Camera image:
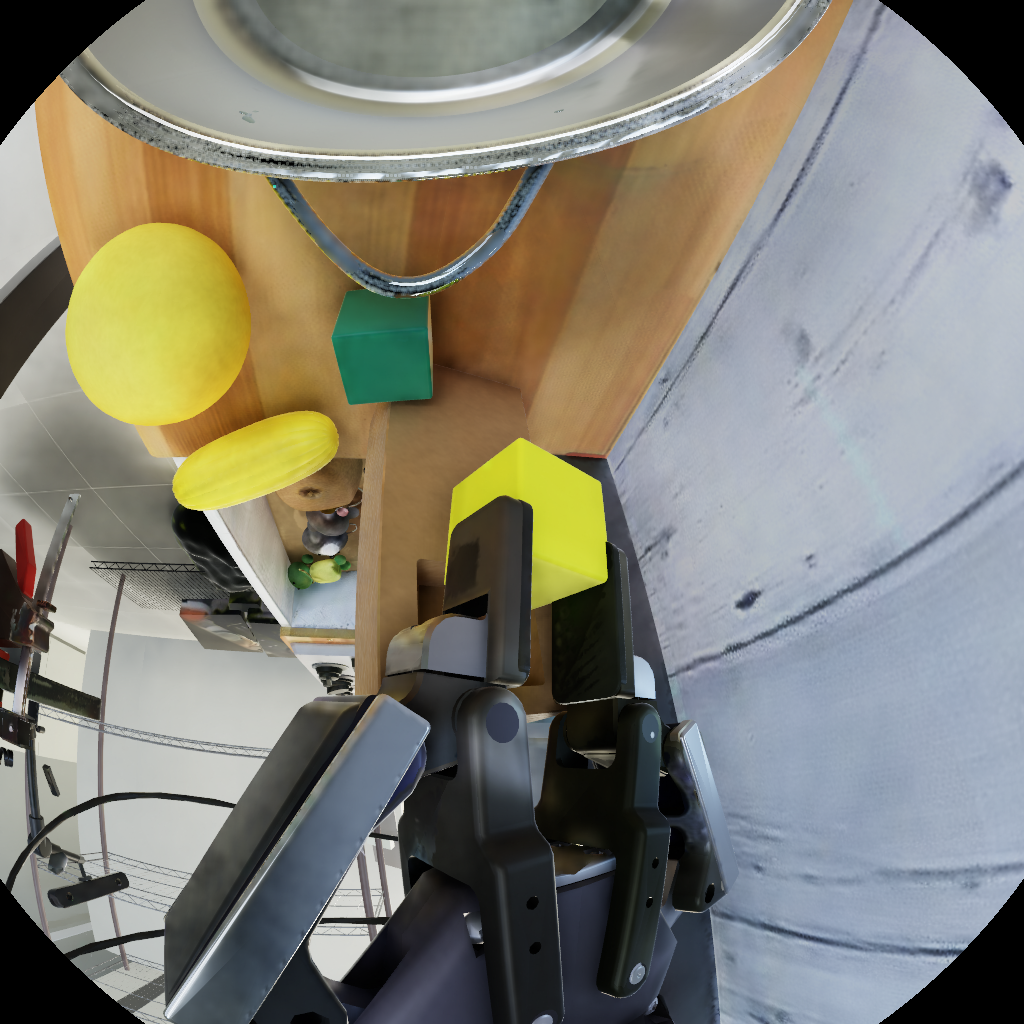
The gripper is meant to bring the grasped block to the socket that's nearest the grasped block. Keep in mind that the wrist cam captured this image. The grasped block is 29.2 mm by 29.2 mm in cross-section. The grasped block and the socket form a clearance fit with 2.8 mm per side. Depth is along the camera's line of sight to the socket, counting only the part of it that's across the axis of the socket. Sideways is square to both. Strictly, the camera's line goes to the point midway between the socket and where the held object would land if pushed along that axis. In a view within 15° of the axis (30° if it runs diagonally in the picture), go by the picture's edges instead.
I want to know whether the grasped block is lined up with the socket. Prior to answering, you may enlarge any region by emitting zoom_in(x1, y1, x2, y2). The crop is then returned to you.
zoom_in(320, 370, 760, 810)
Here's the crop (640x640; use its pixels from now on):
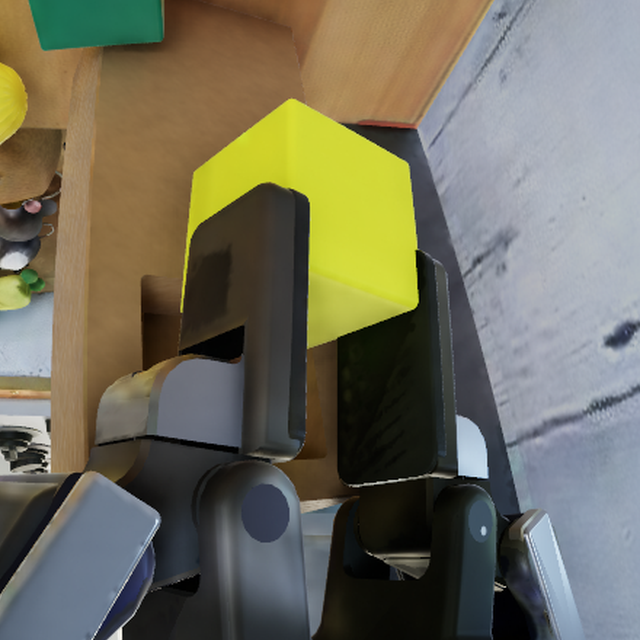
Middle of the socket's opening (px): [234, 368]
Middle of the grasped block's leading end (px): [249, 262]
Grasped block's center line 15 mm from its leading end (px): [301, 234]
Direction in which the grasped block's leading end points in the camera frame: [-0.64, 0.38, 0.67]
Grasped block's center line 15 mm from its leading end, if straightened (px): [286, 223]
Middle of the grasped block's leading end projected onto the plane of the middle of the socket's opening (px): [235, 277]

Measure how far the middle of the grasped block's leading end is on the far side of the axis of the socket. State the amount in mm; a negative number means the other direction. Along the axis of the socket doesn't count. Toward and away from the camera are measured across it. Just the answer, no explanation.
+14.7

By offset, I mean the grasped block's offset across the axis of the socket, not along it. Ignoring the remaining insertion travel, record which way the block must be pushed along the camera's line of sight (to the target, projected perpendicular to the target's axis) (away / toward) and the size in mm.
Toward, 14.7 mm

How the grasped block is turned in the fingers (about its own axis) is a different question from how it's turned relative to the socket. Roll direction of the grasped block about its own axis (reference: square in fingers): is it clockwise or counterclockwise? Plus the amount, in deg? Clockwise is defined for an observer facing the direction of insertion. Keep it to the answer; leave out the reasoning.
1 degree counterclockwise

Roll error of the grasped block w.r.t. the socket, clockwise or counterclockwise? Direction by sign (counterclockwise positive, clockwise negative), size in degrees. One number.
-5

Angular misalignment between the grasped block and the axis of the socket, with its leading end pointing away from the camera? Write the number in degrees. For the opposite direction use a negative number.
-5

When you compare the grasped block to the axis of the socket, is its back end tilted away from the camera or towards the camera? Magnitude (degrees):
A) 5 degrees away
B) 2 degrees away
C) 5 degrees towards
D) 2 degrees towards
A

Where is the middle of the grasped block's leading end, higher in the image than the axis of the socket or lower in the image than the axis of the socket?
Higher

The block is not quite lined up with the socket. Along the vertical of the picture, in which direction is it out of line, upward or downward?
Upward

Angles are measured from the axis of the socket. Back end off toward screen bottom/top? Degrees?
Toward screen bottom, 13°

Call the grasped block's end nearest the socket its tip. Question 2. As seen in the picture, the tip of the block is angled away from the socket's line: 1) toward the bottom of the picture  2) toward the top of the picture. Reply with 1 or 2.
2
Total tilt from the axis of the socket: 13 degrees
